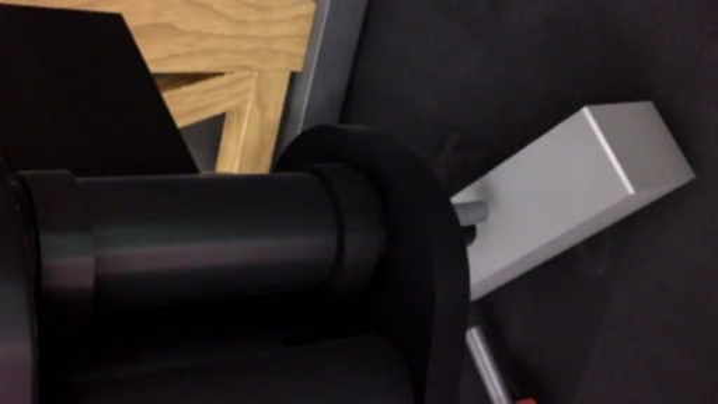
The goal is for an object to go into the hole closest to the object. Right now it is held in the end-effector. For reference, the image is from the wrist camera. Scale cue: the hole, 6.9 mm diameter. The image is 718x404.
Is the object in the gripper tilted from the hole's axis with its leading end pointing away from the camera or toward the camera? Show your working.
If it were straight, the object would be seen about 35° from end-on
It's seen about 42° from end-on
Its rear end leans 42 - 35 = 7° away from the camera, so its leading end points toward the camera
Final answer: Toward
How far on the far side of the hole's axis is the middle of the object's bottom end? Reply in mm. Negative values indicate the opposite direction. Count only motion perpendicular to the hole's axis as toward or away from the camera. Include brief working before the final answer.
Leading end at [483, 211], hole at [462, 230]
Gap along the axis ≈ 2.0 mm
Pushed straight in, it lands at [489, 209]
Its miss has a component of 30.8 px toward the camera
Scale that way ≈ 4.06 px/mm
Offset = 30.8 / 4.06 = 7.6 mm
Final answer: -7.6
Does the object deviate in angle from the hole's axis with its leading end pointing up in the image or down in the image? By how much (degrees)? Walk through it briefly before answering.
Leading end at [483, 211]
10 mm back along its center line: [448, 216]
If it were straight, that would be at [454, 217]
The difference has a component of 2.8 px up in the image
At about 5.27 px/mm, that's 2.8 / 5.27 = 0.5 mm
Its rear end leans asin(0.5 / 10) = 3° that way, so its leading end points down in the image
Final answer: Down, 3°
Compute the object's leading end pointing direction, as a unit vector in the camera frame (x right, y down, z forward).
[0.76, -0.09, 0.64]
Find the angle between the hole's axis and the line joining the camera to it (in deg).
36°
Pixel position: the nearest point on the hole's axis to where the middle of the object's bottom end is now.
[456, 231]
